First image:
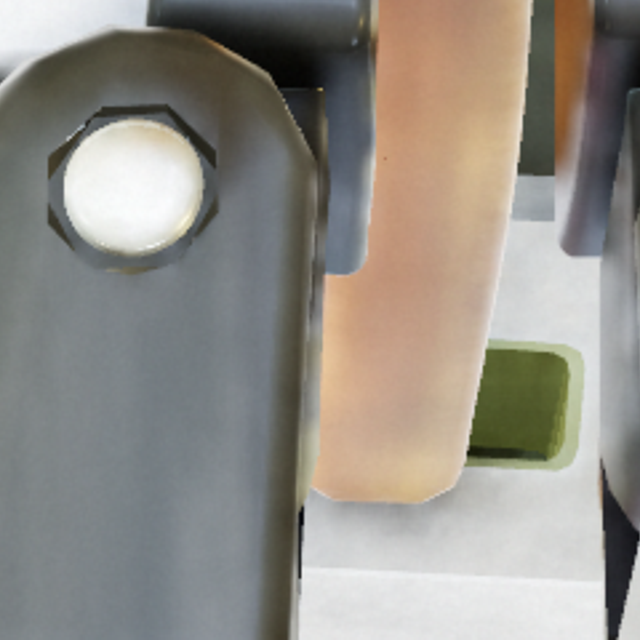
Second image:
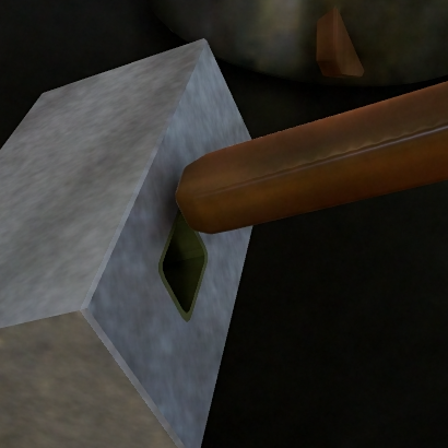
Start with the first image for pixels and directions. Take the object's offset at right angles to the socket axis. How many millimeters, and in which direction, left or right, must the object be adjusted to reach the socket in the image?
6.2 mm, right
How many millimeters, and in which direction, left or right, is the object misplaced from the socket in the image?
6.2 mm, left
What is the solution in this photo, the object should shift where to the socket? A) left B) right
B
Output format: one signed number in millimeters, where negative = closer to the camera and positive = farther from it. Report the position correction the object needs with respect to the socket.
5.7
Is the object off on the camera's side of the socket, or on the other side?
the camera's side
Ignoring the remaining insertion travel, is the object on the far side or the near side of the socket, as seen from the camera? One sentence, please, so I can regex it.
It is on the near side.
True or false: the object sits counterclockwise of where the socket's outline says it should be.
True.
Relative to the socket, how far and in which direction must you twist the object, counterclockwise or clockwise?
Twist it 2° clockwise.
